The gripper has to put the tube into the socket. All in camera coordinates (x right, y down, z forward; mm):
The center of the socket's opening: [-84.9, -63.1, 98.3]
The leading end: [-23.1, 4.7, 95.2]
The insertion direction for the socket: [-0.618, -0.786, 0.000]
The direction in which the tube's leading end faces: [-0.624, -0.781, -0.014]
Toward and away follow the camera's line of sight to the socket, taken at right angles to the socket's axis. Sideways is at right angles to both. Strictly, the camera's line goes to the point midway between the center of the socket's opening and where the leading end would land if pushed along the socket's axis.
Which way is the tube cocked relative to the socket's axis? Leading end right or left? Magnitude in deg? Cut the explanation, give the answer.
Left, 1°

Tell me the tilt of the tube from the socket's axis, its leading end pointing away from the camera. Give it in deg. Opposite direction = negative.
-1

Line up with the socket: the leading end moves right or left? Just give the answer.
Left

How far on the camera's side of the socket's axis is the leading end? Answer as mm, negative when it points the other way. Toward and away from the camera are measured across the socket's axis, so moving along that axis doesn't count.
+4.6
